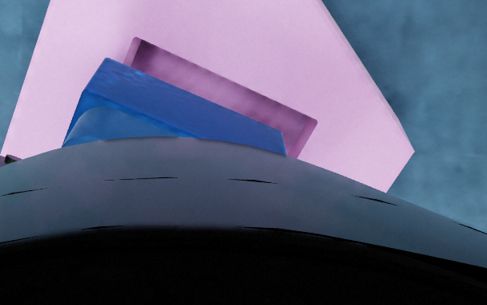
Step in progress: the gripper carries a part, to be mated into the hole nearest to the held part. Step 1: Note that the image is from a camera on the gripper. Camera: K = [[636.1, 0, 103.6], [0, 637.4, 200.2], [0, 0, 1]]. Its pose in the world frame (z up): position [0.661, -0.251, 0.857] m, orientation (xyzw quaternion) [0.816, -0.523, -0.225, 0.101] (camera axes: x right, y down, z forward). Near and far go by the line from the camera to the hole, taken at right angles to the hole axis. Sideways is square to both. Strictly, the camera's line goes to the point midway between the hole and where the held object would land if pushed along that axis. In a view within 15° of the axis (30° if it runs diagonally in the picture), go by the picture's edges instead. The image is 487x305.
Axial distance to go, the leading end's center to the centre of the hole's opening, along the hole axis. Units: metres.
0.0124 m

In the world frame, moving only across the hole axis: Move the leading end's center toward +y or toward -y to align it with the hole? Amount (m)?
-y, 0.0071 m

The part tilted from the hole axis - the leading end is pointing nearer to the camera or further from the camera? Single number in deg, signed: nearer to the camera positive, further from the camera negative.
0

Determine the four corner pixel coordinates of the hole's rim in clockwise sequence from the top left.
(134, 35), (319, 121), (228, 275), (68, 198)

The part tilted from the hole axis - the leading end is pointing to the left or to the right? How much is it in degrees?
Left, 6 degrees

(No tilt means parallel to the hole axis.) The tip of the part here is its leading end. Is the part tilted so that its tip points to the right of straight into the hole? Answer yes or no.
no

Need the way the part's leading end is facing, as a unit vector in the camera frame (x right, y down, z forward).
[0.17, -0.45, 0.88]

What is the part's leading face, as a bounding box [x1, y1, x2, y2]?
[45, 56, 283, 277]

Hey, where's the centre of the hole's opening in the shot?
(183, 162)

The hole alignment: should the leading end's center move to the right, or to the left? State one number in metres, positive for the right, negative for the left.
0.0071

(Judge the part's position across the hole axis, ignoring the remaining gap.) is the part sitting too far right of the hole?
no

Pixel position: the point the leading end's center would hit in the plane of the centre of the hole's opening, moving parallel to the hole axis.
(163, 162)

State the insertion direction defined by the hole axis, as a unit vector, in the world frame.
[0.00, 0.00, -1.00]

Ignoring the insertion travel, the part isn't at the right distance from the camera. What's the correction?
Bring it closer to the camera.

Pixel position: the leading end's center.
(156, 174)

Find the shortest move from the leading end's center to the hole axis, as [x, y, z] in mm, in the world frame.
[3.5, -7.1, 0.0]

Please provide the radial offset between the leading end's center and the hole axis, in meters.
0.0079 m
